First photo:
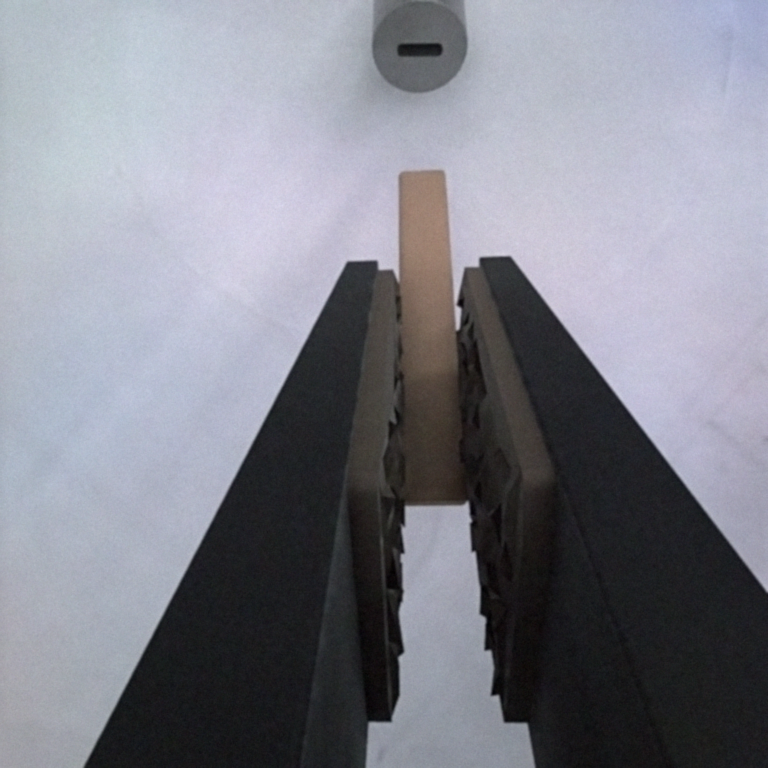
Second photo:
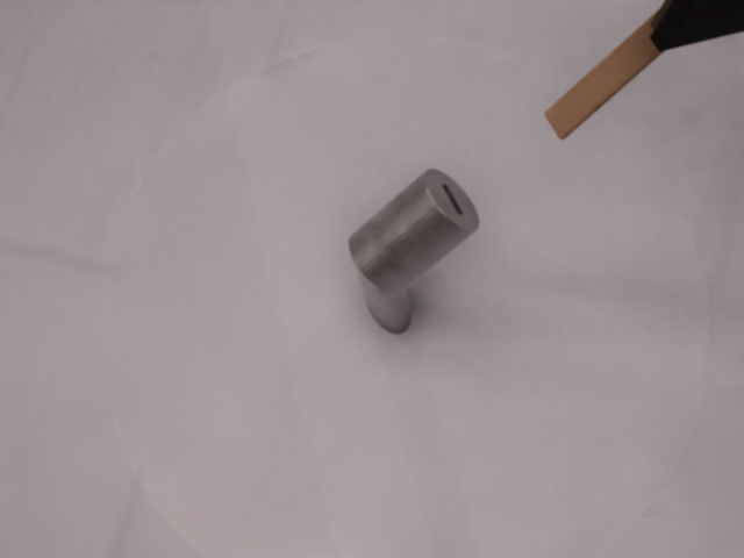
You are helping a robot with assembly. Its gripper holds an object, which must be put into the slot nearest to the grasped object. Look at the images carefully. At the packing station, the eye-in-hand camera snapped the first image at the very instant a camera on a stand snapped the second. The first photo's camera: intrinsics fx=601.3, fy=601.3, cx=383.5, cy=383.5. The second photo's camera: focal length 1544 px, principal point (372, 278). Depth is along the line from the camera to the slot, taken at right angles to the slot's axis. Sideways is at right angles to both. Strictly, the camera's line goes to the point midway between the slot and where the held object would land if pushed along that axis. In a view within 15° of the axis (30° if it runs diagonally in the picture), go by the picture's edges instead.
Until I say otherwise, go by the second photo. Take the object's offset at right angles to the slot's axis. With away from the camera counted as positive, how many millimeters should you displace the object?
-4.4 mm
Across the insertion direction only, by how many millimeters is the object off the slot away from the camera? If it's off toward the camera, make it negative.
+4.4 mm
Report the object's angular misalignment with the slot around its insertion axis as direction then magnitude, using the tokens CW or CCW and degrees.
CCW 2
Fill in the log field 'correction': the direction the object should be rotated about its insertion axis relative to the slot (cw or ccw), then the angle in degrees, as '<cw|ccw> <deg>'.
cw 2
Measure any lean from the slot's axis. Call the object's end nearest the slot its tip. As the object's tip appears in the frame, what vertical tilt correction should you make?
Tip tilted up
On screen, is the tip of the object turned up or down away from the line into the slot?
down
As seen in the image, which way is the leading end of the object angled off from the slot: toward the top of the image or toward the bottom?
bottom
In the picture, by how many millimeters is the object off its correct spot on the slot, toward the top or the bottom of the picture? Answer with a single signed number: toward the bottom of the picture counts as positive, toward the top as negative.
+2.2 mm
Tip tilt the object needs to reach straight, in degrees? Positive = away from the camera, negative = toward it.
-3°
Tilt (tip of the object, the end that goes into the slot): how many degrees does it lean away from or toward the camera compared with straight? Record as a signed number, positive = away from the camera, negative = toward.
3°
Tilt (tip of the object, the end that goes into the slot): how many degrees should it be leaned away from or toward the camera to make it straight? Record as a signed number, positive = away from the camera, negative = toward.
-3°
